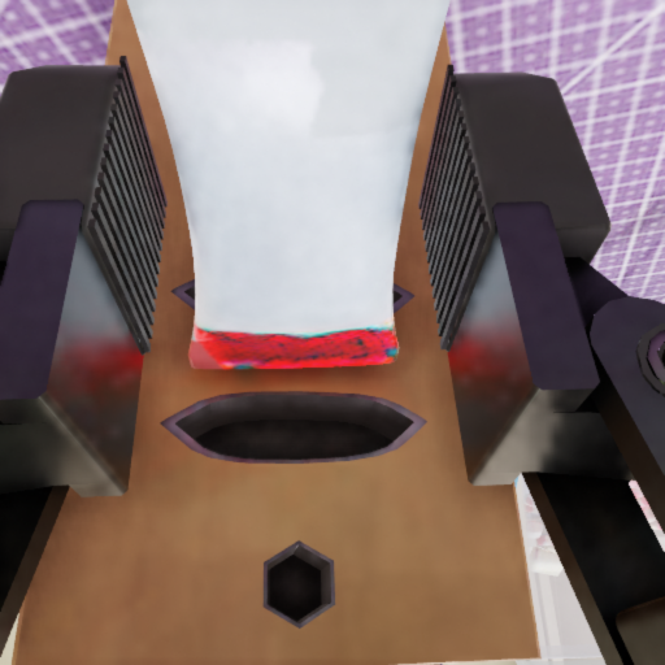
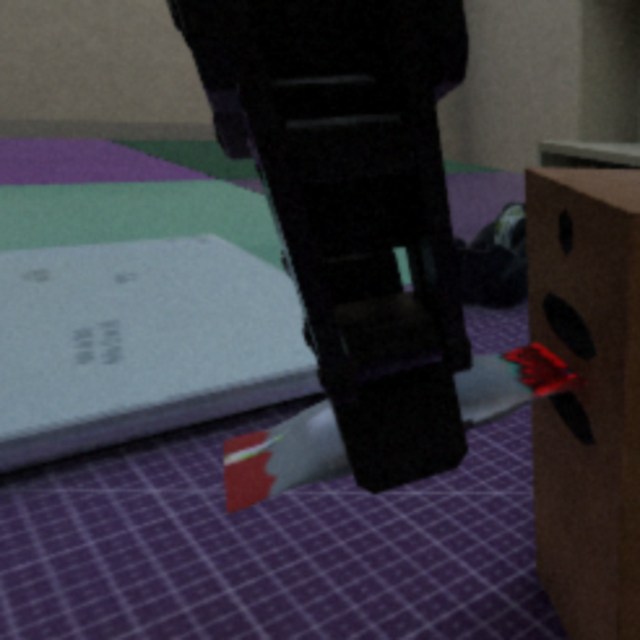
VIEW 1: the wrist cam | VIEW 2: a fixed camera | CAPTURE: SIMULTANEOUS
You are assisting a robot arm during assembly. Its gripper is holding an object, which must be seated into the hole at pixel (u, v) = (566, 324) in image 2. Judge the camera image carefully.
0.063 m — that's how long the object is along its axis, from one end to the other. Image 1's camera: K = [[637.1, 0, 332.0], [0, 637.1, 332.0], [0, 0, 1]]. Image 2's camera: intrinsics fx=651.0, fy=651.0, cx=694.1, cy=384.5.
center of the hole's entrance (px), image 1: [297, 426]
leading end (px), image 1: [294, 365]
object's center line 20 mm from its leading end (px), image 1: [292, 266]
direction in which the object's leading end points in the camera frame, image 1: [-0.04, 0.58, 0.81]
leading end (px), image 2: [560, 361]
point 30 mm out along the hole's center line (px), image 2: [414, 338]
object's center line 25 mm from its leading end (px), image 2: [444, 401]
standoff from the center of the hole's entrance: 1.3 mm
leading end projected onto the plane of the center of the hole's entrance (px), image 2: [566, 360]
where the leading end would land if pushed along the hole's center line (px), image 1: [293, 368]
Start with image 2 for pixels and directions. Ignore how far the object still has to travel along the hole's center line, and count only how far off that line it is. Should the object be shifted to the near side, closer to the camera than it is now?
Yes
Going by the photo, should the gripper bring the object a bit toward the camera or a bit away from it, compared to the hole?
A bit toward the camera, 2.6 mm.
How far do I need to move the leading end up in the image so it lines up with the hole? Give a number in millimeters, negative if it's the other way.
7.8
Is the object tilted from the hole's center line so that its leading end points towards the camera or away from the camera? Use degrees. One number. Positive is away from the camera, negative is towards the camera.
0
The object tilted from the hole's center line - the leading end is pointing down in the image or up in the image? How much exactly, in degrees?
12° up
